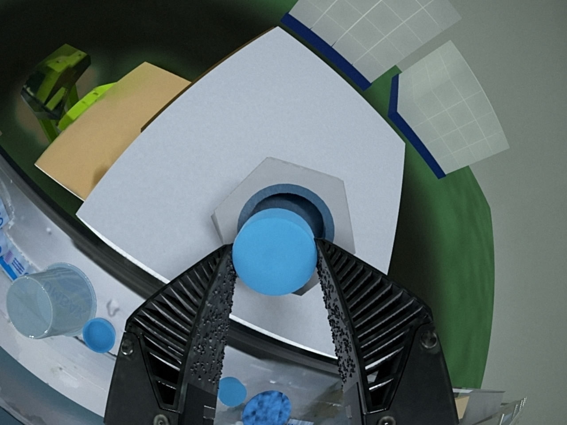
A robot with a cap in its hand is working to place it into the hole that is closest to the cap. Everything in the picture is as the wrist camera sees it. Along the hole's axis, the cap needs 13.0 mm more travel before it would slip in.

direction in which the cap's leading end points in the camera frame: [0.03, -0.16, 0.99]
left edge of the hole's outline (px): (245, 224)
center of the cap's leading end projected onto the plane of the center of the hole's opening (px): (278, 236)
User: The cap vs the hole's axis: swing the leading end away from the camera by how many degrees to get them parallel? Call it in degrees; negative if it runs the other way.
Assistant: -4.1
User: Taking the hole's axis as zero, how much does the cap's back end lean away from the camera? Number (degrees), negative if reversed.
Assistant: -4.1
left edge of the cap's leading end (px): (238, 238)
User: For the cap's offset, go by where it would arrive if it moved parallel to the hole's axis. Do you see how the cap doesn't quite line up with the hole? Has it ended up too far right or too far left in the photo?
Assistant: It's ended up too far left.
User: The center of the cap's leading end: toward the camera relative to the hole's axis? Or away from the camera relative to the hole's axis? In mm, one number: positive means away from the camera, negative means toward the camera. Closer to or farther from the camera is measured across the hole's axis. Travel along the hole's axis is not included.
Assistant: 2.7
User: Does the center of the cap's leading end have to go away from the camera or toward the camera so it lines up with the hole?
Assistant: toward
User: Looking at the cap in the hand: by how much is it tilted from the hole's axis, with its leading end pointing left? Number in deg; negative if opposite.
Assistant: 1.0
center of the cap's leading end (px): (276, 246)
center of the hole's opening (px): (285, 232)
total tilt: 4.2°
